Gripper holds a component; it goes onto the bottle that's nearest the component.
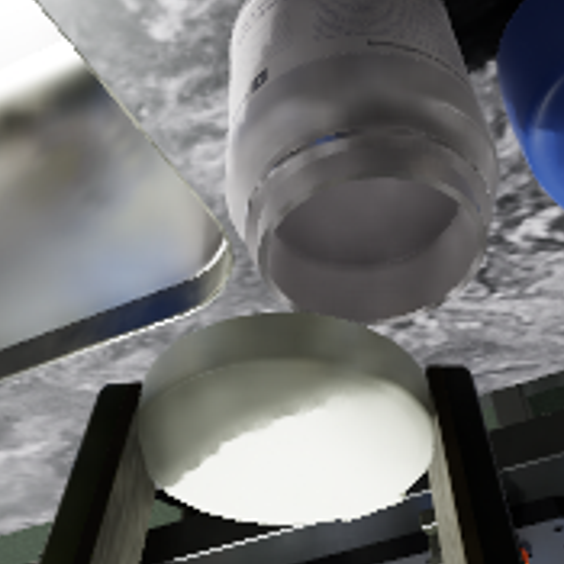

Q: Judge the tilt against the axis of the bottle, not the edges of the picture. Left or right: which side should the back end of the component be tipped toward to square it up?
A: Right

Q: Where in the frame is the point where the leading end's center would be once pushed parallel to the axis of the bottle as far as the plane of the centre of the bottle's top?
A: [283, 300]

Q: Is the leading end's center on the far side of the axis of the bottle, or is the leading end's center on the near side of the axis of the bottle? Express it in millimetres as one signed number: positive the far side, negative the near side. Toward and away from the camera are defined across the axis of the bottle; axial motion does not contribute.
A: 9.1

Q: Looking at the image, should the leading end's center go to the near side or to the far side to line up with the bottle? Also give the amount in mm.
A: 9.1 mm to the near side

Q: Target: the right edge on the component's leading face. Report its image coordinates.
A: [430, 398]

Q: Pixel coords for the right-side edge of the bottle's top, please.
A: [488, 247]

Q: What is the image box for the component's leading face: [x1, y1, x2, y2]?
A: [140, 310, 430, 480]

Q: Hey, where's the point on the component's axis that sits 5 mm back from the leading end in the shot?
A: [285, 435]

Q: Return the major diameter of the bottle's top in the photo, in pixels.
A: 232

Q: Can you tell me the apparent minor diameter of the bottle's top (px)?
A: 154

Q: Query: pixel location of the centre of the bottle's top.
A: [372, 256]

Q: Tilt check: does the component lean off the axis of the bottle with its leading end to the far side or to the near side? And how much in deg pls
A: 2° to the far side

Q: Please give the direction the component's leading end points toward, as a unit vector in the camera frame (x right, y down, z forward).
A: [-0.01, -0.62, 0.78]

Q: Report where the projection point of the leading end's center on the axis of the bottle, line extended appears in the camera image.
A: [387, 361]

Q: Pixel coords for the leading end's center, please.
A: [285, 405]

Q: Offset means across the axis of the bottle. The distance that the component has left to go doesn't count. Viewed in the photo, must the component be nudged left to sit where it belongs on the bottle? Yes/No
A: No

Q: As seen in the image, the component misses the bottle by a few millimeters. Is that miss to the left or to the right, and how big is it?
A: To the left, 15.4 mm

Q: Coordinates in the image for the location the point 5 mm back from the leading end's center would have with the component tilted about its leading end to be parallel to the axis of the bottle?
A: [286, 436]
